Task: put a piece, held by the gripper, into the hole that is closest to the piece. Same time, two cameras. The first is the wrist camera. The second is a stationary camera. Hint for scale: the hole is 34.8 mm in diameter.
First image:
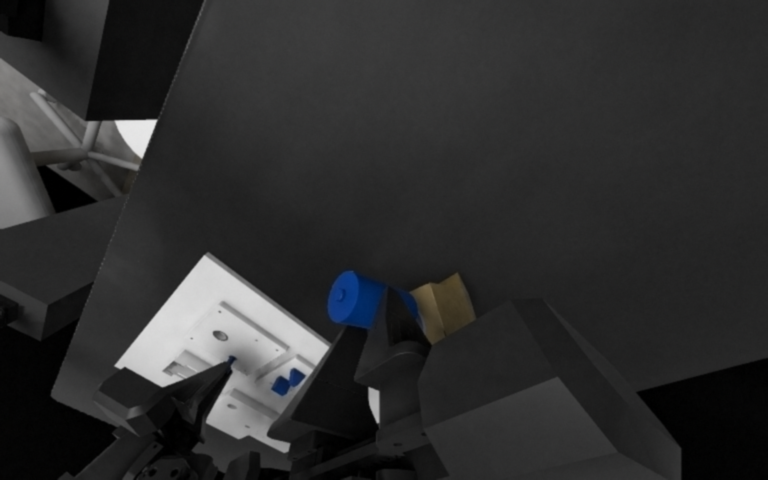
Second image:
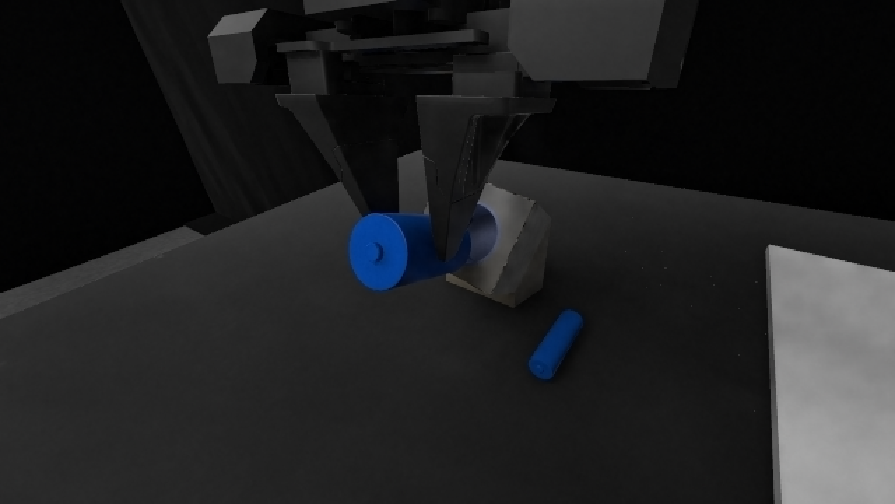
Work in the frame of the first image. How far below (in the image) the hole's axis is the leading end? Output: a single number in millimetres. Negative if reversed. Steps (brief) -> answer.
Leading end at [401, 312], hole at [405, 328]
Gap along the axis ≈ 8.2 mm
Pushed straight in, it lands at [408, 312]
Its miss has a component of 15.8 px up in the image
Scale that way ≈ 1.3 px/mm
Offset = 15.8 / 1.3 = 12.2 mm
Answer: -12.2
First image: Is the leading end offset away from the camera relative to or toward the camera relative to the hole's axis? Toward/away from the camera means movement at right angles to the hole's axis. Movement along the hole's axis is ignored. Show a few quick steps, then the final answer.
The first image: leading end at [401, 312], hole at [405, 328]
The second image: leading end at [445, 244], hole at [468, 232]
Let g be the gap along the axis, d the offset away from the first image's camera, and s the offset downward in the first image
s ≈ -12.2 mm
In the first image it looks 2.0 mm out along the axis: 0.63 g + 0.77 d + 0.04 s = 2.0
In the second image it looks 10.3 mm out along the axis: 0.39 g - 0.86 d - 0.35 s = 10.3
Solving: g = 8.1 mm, d = -3.4 mm
Answer: toward
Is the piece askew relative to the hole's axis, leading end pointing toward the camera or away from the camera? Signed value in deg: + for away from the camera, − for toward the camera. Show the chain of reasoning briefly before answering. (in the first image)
Leading end at [401, 312]
50 mm back along its center line: [352, 298]
If it were straight, that would be at [352, 311]
The difference has a component of 1.3 px away from the camera
At about 0.96 px/mm, that's 1.3 / 0.96 = 1.4 mm
Its tail end leans asin(1.4 / 50) = 2° that way, so its leading end points toward the camera
Answer: -2
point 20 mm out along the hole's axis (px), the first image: [388, 329]
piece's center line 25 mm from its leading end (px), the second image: [420, 247]
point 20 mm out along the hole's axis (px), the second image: [454, 228]
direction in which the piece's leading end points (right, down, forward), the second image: [0.50, -0.08, 0.86]
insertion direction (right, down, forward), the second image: [0.42, 0.07, 0.90]
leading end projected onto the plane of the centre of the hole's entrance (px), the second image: [451, 245]
